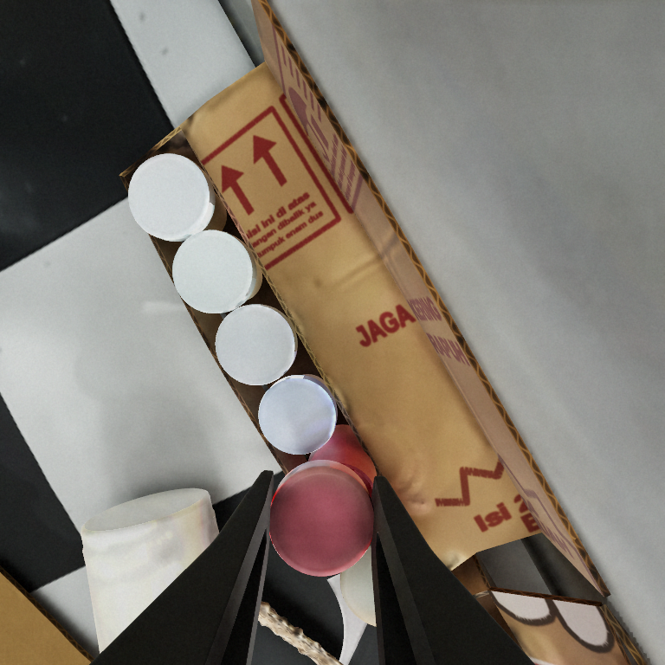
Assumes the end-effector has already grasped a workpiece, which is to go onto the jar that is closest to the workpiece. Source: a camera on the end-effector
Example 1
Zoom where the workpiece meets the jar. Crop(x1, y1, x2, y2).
crop(240, 430, 410, 600)
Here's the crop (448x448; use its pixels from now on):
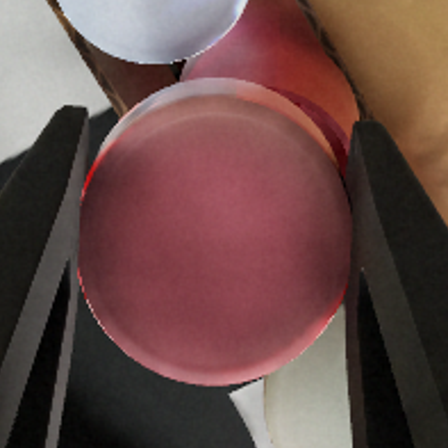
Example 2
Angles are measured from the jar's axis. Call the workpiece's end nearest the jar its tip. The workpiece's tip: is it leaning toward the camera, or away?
away
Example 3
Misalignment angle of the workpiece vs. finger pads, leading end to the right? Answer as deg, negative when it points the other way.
0
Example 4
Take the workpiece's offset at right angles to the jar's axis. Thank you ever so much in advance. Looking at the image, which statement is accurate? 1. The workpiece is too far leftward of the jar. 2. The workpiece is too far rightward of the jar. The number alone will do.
1
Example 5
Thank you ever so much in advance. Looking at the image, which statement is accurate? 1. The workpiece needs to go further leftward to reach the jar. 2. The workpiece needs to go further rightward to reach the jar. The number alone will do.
2
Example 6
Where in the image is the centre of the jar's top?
(259, 187)
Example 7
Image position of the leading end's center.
(215, 212)
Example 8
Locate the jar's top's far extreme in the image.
(246, 287)
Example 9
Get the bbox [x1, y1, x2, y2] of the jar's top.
[156, 86, 361, 287]
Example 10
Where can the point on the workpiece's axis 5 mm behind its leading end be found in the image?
(215, 227)
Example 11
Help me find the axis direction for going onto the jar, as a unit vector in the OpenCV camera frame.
[0.06, -0.06, 1.00]
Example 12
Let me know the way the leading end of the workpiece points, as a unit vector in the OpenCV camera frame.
[-0.02, 0.09, 1.00]
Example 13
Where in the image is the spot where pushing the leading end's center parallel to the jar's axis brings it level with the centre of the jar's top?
(219, 185)
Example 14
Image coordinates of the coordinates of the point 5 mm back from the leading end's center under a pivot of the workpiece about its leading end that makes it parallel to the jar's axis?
(211, 234)
